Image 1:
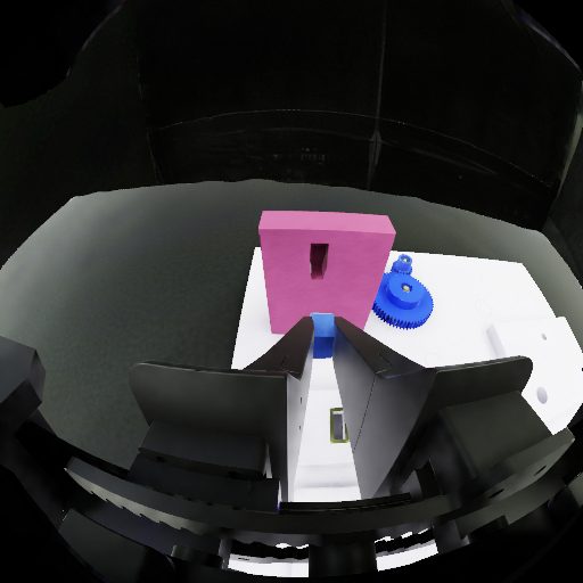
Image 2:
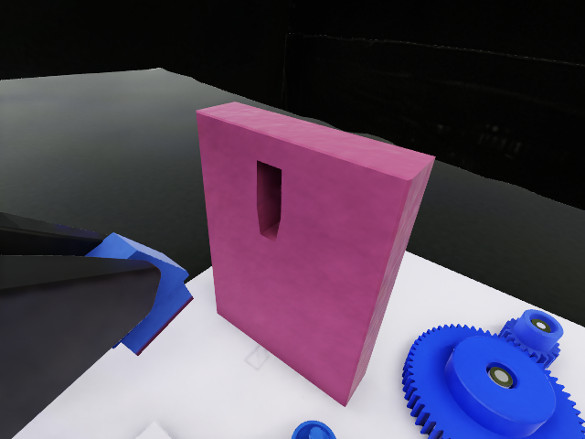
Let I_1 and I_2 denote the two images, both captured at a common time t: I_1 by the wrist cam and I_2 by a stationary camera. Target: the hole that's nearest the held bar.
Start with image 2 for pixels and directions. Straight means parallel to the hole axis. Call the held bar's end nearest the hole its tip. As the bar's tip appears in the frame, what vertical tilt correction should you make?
Tip tilted down
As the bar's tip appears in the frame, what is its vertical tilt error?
Tip tilted up
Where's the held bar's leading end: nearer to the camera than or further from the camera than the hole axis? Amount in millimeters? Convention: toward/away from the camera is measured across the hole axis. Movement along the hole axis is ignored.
further, 0.3 mm
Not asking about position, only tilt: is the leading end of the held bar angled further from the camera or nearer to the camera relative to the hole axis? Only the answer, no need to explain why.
nearer
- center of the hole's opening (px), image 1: (318, 262)
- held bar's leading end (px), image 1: (320, 312)
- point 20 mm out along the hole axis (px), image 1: (319, 288)
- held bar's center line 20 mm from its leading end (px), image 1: (321, 354)
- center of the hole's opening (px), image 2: (268, 204)
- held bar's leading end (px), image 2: (173, 259)
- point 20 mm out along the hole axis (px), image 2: (221, 232)
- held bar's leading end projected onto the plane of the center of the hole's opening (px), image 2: (268, 204)
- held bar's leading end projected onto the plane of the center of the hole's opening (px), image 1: (318, 262)
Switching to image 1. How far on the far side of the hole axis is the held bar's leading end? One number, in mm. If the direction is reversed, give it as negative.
0.1
